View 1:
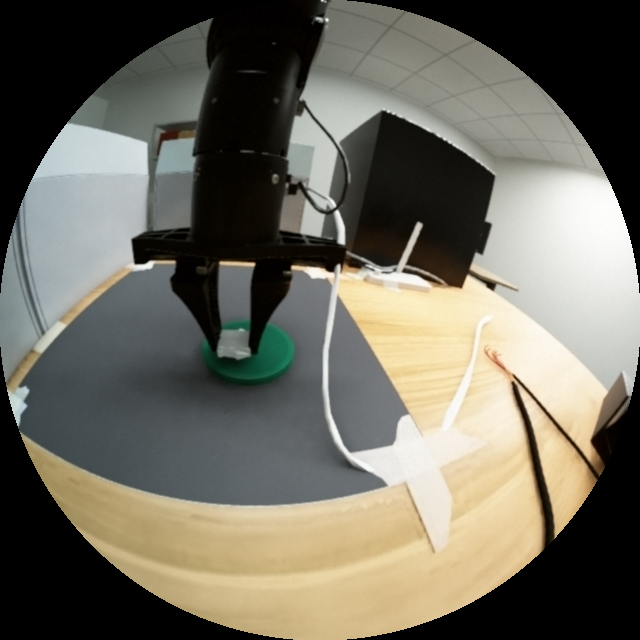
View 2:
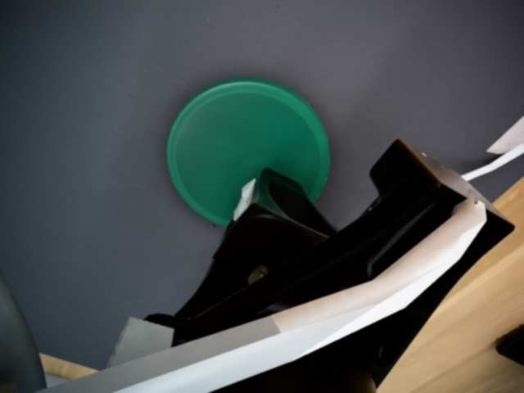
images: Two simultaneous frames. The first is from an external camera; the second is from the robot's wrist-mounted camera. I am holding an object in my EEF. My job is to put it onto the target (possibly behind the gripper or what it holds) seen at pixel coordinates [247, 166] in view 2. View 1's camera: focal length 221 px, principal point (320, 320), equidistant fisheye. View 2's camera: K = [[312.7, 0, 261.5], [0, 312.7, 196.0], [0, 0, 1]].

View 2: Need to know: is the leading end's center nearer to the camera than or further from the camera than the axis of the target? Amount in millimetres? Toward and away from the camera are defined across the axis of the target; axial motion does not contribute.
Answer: further, 15.5 mm

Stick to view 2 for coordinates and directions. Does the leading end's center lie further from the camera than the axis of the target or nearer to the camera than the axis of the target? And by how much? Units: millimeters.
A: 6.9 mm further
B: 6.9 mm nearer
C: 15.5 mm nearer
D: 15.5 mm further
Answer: D

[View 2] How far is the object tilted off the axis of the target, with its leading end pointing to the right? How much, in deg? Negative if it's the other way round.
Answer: -3
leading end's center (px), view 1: (235, 346)
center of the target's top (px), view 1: (248, 344)
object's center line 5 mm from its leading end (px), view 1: (235, 342)
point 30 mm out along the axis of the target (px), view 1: (248, 316)
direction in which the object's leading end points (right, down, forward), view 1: [-0.19, 0.82, 0.54]
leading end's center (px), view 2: (266, 203)
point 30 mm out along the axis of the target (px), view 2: (242, 195)
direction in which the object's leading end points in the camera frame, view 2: [-0.02, -0.55, 0.83]
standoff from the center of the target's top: 10.4 mm
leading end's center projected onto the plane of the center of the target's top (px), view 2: (266, 193)
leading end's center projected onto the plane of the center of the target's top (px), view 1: (236, 356)
